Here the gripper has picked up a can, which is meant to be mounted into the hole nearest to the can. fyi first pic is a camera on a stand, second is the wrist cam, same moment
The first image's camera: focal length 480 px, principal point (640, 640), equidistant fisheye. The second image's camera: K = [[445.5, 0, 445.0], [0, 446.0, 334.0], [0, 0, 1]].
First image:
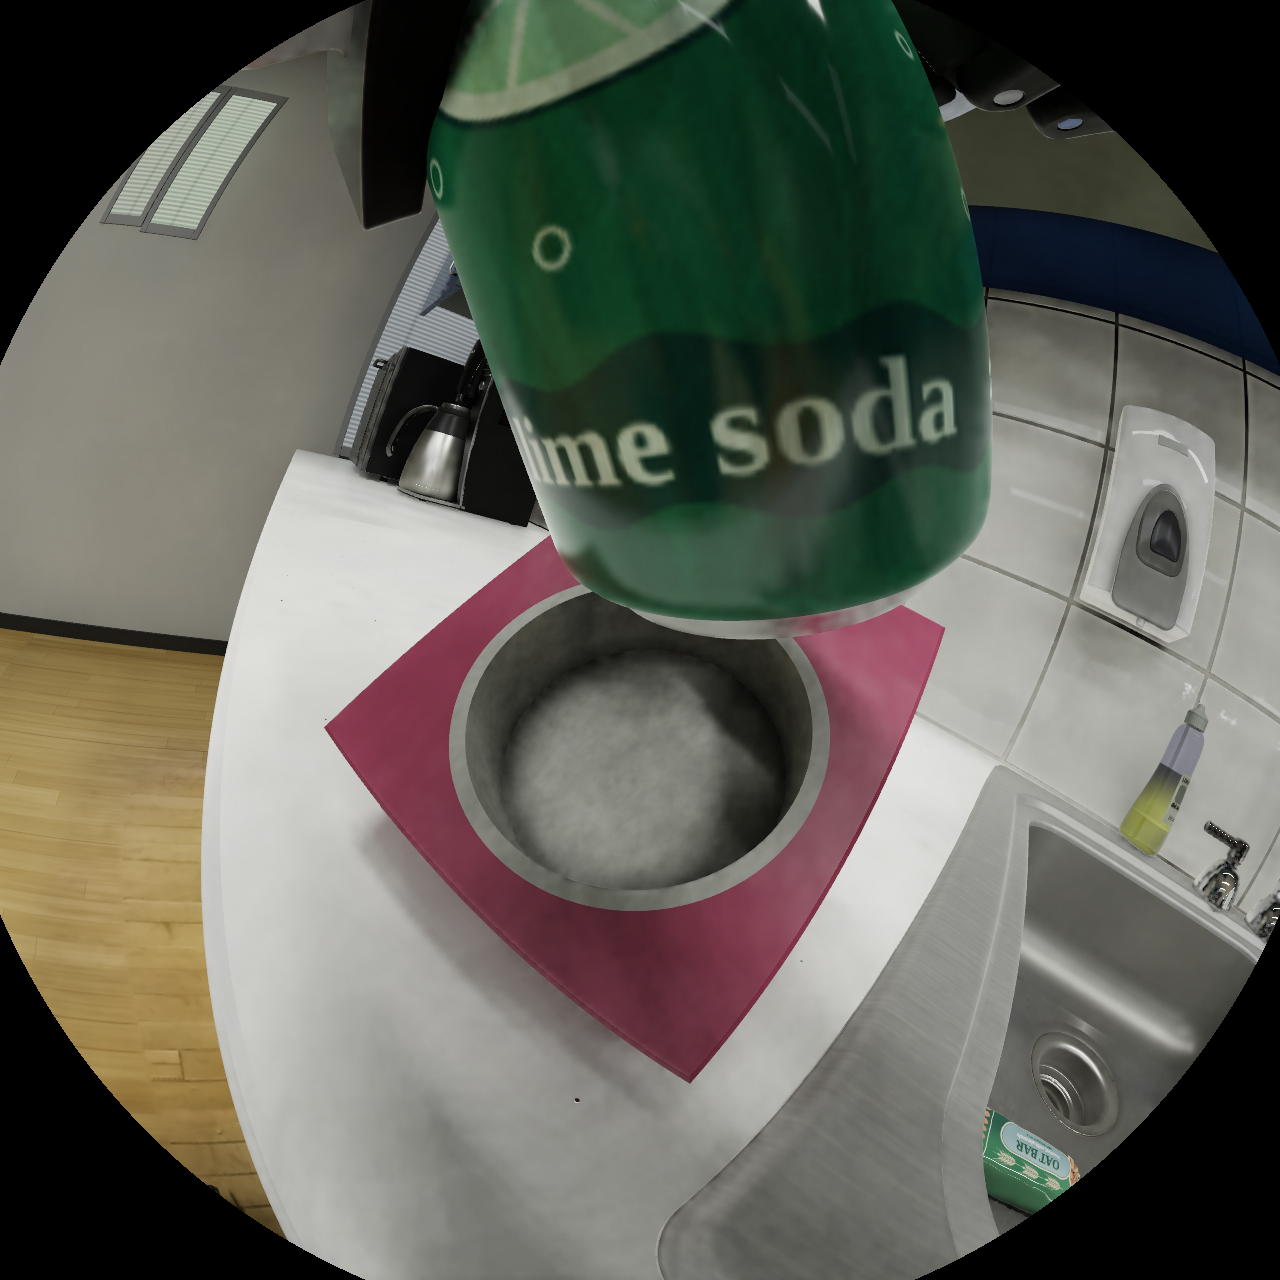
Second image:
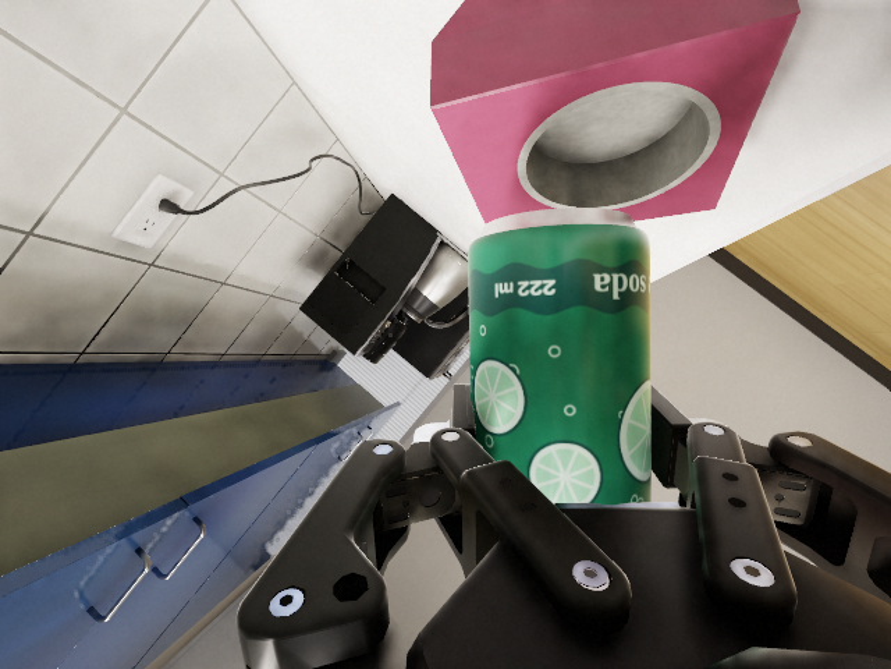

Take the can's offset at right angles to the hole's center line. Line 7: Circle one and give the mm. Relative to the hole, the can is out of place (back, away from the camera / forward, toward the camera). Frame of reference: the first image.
Back, away from the camera, 13 mm
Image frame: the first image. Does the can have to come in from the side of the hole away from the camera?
Yes
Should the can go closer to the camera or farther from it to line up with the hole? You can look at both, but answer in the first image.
Closer
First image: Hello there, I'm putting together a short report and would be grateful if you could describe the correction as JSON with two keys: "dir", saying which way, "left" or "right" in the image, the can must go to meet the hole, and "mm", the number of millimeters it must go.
{"dir": "left", "mm": 20}
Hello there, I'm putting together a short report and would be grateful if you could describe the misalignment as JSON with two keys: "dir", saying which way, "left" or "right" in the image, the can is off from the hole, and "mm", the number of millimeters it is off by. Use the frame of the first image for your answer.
{"dir": "right", "mm": 20}
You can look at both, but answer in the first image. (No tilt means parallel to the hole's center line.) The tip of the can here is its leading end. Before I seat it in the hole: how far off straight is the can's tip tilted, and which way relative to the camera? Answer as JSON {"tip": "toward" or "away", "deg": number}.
{"tip": "toward", "deg": 13}
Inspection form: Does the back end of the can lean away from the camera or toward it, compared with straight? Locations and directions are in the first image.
The back end leans 13° away from the camera.
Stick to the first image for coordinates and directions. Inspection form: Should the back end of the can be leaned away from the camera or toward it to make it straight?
The back end should be leaned 13° toward the camera.
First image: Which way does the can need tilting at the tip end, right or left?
Left
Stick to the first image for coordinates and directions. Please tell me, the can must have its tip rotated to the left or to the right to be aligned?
To the left.
